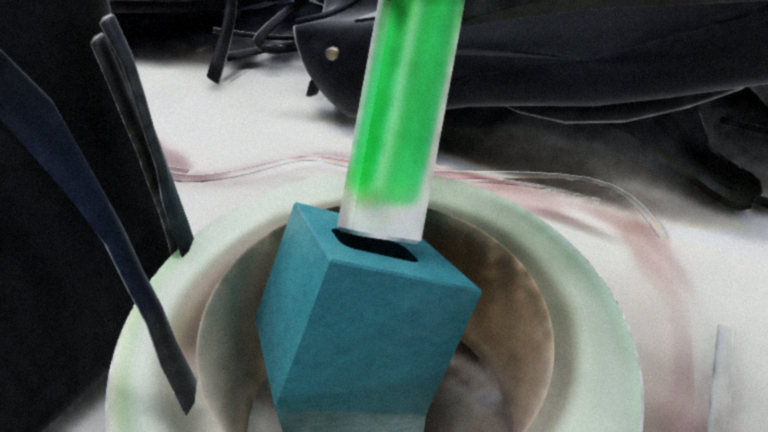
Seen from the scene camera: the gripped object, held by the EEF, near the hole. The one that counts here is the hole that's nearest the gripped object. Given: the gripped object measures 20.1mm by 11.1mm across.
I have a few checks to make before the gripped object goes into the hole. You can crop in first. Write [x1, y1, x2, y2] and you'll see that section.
[200, 0, 610, 410]
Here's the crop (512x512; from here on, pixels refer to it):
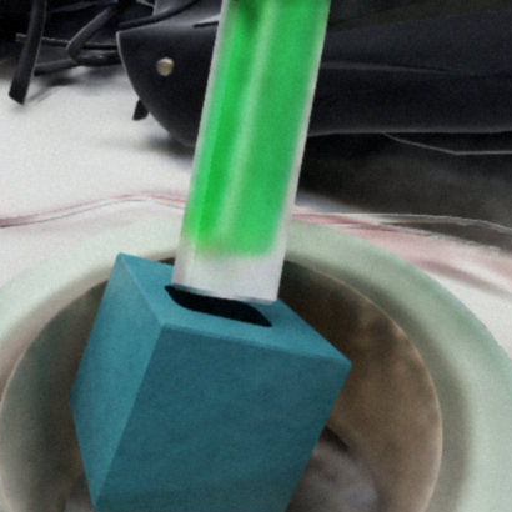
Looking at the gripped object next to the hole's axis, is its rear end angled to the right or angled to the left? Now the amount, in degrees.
11.0 degrees left
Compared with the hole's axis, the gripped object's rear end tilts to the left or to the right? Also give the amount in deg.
11.0 degrees left
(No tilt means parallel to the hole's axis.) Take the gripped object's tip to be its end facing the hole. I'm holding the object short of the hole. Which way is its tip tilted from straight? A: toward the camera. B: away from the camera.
A
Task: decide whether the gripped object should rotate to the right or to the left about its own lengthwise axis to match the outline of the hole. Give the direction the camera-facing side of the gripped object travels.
Left
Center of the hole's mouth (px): (218, 306)
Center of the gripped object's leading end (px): (223, 296)
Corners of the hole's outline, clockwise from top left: (160, 282), (252, 304), (278, 329), (178, 307)
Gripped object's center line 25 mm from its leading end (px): (247, 167)
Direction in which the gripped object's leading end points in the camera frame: [-0.18, 0.98, 0.00]
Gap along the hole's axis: 1.9 mm
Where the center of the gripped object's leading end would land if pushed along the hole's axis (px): (220, 305)
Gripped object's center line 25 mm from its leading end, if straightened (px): (272, 172)
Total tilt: 16.4 degrees
